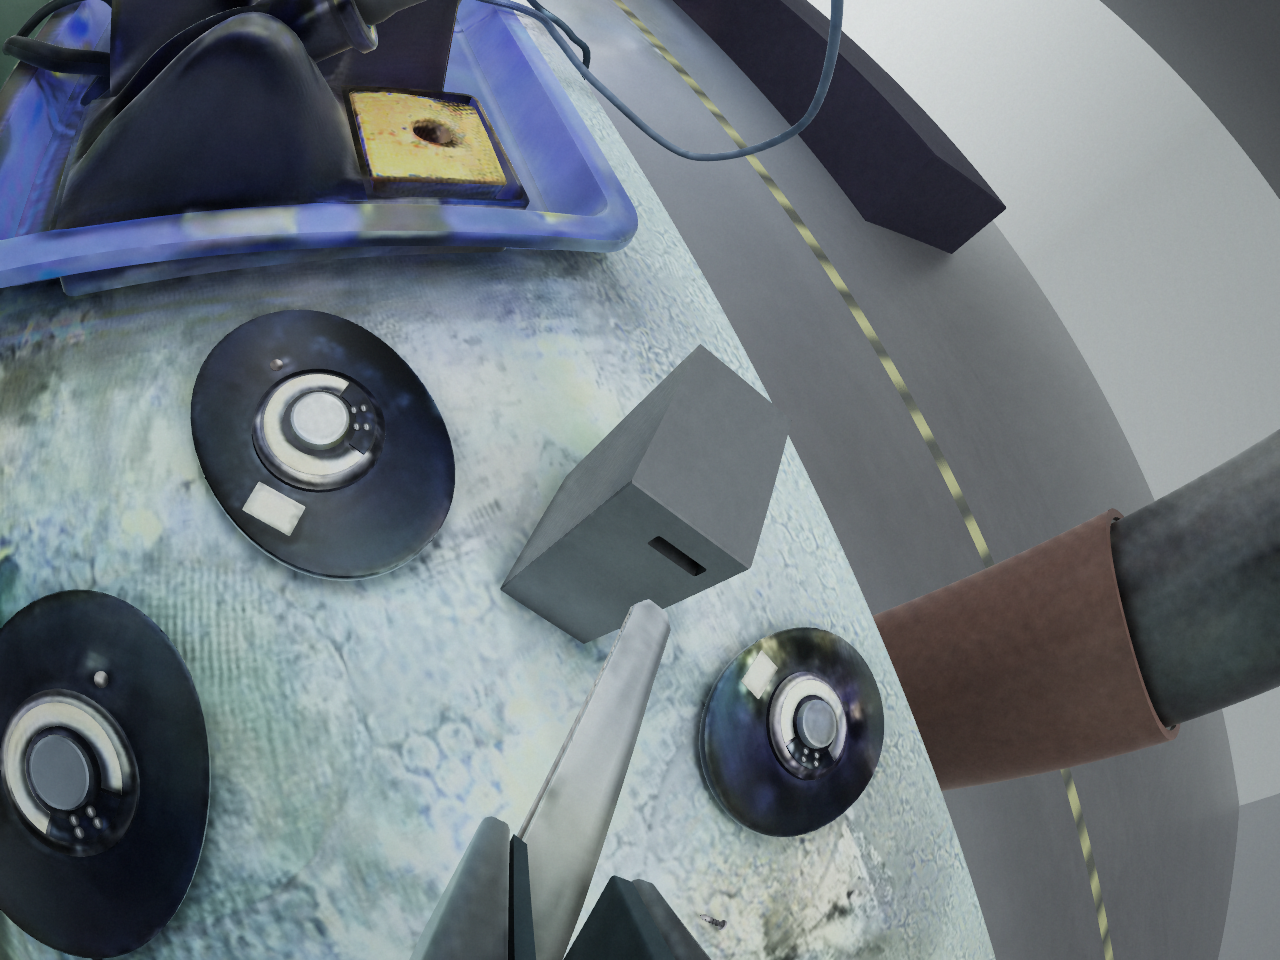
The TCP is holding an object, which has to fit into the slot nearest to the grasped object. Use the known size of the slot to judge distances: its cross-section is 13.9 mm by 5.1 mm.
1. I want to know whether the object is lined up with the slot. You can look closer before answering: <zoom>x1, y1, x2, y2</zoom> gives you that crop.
<zoom>490, 460, 830, 800</zoom>
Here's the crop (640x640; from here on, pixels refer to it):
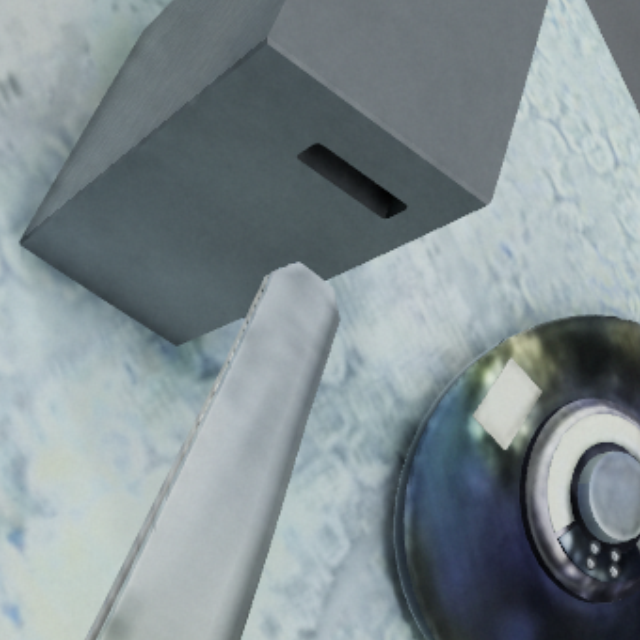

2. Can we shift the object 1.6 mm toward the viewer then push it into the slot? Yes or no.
No. That move goes the wrong way. Tilt the object's rear end 12° away from the viewer, pivoting on its leading end. Shift the object 1.6 mm away from the viewer. Then guide it straight in.

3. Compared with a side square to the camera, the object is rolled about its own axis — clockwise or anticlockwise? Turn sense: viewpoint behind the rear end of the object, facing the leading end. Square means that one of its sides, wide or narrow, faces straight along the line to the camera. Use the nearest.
clockwise
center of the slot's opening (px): (352, 182)
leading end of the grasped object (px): (310, 279)
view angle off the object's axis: 50°
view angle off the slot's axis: 56°
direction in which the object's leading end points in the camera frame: [0.29, -0.57, 0.77]
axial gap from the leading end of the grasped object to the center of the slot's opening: 14.9 mm
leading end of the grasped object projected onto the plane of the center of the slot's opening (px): (352, 174)
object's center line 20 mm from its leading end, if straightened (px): (244, 439)
